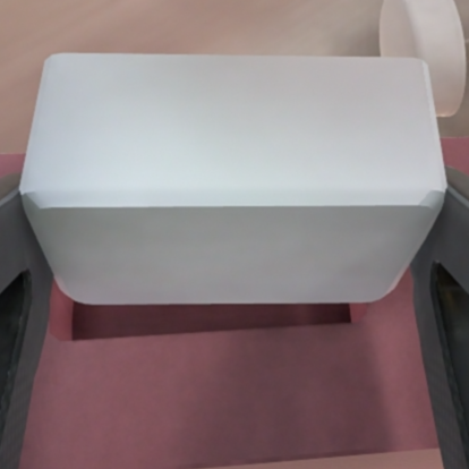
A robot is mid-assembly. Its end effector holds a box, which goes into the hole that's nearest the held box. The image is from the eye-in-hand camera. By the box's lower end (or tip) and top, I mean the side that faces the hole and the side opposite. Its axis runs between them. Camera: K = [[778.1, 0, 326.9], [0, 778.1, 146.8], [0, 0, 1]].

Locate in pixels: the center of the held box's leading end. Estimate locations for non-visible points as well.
(236, 241)
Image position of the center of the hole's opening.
(209, 265)
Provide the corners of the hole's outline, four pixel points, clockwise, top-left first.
(57, 211), (352, 198), (368, 321), (43, 342)
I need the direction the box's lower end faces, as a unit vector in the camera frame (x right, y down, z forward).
[-0.08, 0.56, 0.82]
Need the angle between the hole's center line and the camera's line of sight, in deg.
25.3°
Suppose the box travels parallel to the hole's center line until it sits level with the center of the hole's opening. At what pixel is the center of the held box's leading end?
(237, 275)
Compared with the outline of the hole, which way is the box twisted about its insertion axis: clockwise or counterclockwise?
It's twisted clockwise.
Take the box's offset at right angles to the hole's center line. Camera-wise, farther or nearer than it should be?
Nearer
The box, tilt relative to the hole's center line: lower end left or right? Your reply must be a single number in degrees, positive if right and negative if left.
0.1
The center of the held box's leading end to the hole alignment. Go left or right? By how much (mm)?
Left, 4.7 mm
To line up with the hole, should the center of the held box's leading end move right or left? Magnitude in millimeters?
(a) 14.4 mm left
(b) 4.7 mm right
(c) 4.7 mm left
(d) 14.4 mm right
c
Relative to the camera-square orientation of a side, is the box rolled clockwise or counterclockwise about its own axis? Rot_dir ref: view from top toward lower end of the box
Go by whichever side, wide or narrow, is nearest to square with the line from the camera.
Clockwise
